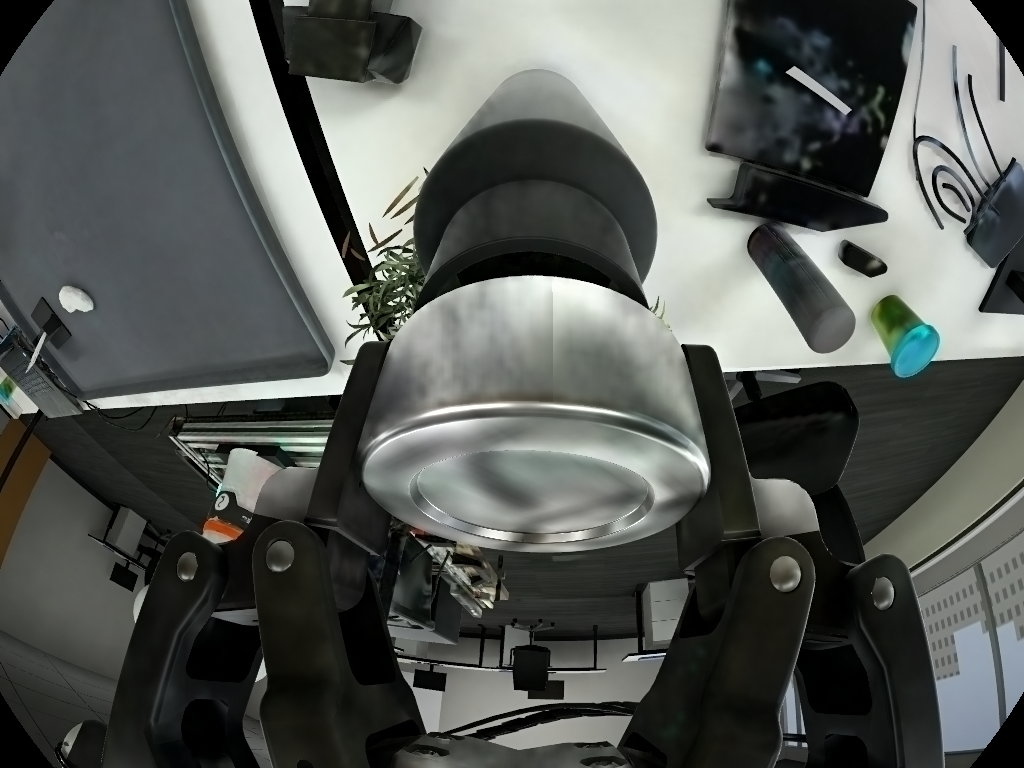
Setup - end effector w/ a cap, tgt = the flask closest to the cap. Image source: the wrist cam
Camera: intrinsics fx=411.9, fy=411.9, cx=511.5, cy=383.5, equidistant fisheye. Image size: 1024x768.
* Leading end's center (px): (535, 396)
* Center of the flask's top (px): (531, 346)
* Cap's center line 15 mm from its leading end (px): (532, 467)
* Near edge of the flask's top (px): (534, 235)
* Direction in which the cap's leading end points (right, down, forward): [0.06, -0.78, 0.62]
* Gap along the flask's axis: 1.05 cm
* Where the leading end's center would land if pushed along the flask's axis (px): (536, 358)
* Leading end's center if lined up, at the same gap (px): (530, 385)
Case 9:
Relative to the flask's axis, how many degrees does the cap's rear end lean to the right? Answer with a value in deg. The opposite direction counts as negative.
0
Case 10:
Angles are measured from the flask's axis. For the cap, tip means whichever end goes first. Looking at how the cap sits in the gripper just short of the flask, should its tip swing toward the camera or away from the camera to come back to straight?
Its tip should swing 4° away from the camera.
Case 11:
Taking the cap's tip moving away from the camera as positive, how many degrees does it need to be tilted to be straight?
4°
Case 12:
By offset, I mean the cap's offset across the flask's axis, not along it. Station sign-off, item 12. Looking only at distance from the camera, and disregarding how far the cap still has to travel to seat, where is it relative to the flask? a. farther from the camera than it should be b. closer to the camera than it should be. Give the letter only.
a
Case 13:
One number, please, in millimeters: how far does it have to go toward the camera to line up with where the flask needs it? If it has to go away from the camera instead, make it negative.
+3.1 mm
